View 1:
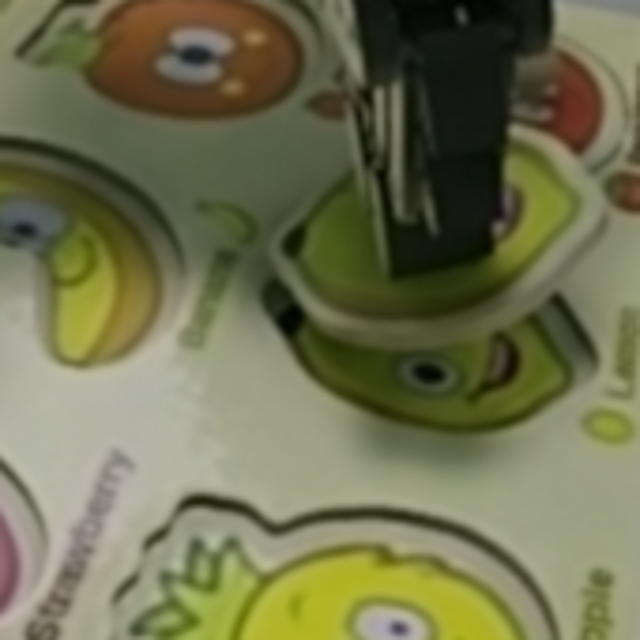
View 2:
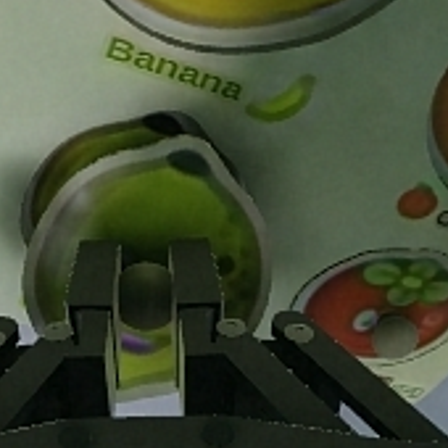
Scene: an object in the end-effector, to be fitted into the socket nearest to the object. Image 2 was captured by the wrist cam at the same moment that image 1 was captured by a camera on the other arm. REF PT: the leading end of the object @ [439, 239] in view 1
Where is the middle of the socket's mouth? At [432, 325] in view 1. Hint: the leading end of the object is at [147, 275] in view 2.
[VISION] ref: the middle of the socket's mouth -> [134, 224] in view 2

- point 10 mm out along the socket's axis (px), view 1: [441, 279]
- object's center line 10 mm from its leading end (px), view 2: [147, 294]
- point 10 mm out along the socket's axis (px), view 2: [133, 256]
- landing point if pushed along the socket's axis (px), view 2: [147, 222]
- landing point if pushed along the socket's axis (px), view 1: [425, 313]

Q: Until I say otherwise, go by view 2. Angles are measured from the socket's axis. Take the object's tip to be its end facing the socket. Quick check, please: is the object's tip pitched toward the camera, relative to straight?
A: No

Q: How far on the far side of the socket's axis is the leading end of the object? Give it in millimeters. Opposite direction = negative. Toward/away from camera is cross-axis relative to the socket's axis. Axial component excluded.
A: -0.7
